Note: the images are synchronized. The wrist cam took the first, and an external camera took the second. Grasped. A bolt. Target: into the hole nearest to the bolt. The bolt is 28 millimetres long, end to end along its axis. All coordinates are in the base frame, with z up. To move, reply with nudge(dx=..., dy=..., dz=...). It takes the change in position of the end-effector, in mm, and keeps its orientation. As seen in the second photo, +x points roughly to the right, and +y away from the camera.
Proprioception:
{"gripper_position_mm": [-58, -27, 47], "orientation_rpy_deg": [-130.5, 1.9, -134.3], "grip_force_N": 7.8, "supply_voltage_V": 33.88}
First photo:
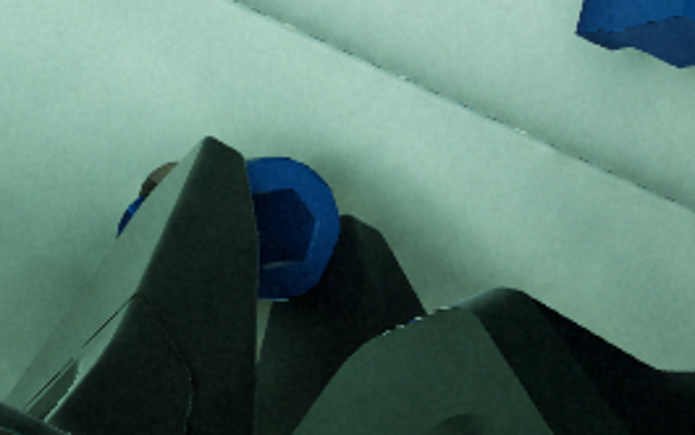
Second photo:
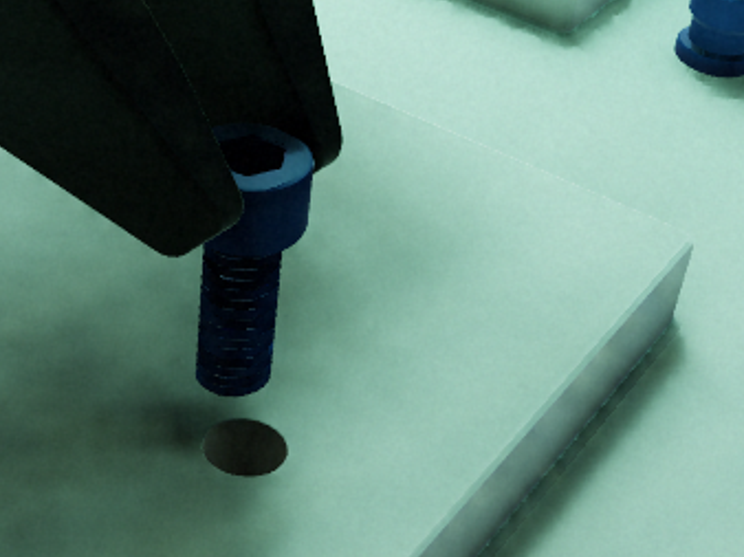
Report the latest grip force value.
7.8 N
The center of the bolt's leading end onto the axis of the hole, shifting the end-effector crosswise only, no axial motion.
nudge(dx=1, dy=-6, dz=0)
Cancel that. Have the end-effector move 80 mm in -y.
nudge(dx=0, dy=-80, dz=0)
